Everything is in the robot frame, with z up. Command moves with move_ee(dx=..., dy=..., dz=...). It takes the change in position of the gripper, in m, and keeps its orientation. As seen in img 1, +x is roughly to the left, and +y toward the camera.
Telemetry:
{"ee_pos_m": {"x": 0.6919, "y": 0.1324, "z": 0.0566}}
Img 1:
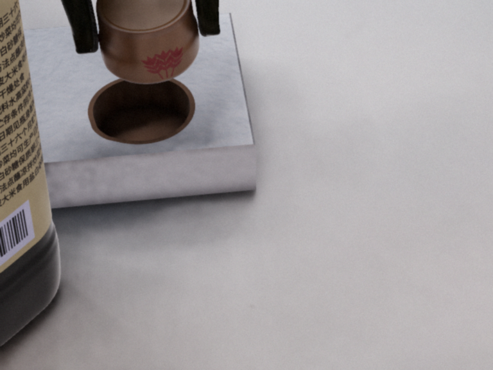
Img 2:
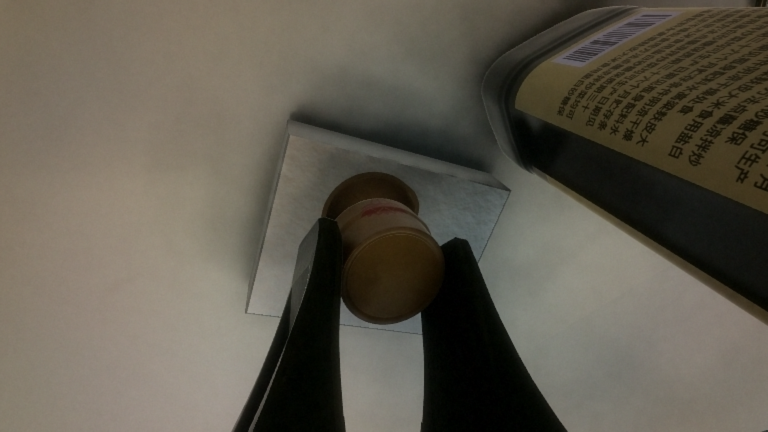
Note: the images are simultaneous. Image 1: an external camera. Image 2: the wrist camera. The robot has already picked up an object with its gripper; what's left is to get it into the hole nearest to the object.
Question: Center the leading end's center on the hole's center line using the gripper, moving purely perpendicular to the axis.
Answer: move_ee(dx=0.0050, dy=-0.0020, dz=0.0000)
